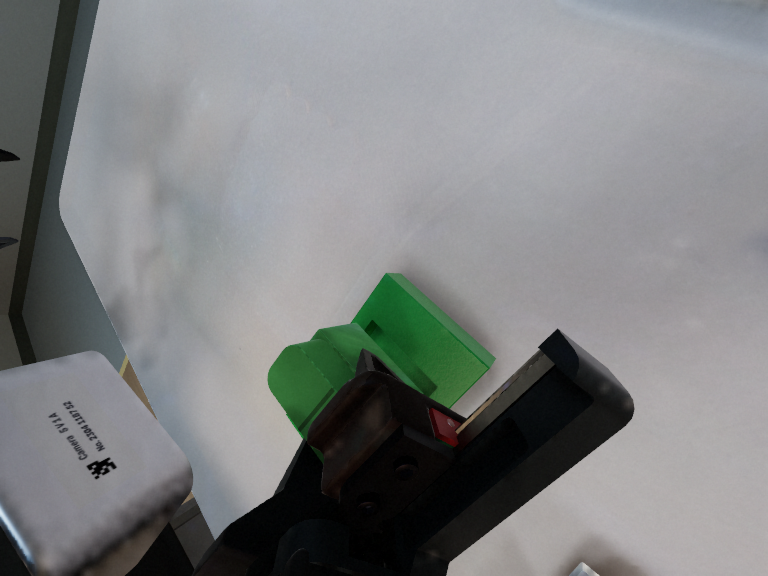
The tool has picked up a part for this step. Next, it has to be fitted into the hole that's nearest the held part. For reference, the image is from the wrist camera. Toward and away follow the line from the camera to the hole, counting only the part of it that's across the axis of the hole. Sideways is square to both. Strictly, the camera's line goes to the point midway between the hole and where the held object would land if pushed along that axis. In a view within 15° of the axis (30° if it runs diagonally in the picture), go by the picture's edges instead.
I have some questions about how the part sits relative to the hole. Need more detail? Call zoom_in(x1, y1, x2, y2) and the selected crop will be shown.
zoom_in(210, 260, 450, 500)
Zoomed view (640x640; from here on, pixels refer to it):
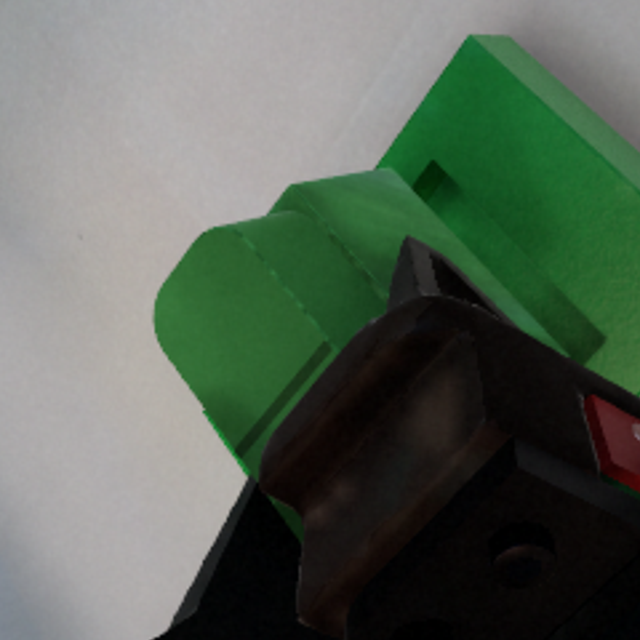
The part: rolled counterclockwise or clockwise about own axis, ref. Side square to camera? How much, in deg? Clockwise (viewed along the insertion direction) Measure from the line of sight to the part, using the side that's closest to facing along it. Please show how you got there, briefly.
Across its leading end, its midline runs from (352, 211) to (537, 418)
Square to the camera, that would run from (377, 189) to (508, 439)
So it's rolled about 16° counterclockwise
Final answer: 16° counterclockwise
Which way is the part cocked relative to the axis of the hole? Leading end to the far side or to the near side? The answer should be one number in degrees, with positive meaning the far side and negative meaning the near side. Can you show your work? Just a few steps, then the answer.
Leading end at (439, 309)
50 mm back along its center line: (308, 385)
If it were straight, that would be at (287, 393)
The difference has a component of 21.1 px to the near side
At about 4.35 px/mm, that's 21.1 / 4.35 = 4.9 mm
Its back end leans asin(4.9 / 50) = 6° that way, so its leading end points to the far side
Final answer: +6
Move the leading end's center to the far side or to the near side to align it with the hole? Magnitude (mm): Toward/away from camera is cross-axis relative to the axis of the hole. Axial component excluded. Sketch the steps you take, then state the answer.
Leading end at (439, 309), hole at (479, 286)
Gap along the axis ≈ 25.7 mm
Pushed straight in, it lands at (491, 280)
Its miss has a component of 13.3 px to the near side
Scale that way ≈ 3.31 px/mm
Offset = 13.3 / 3.31 = 4.0 mm
Final answer: 4.0 mm to the far side
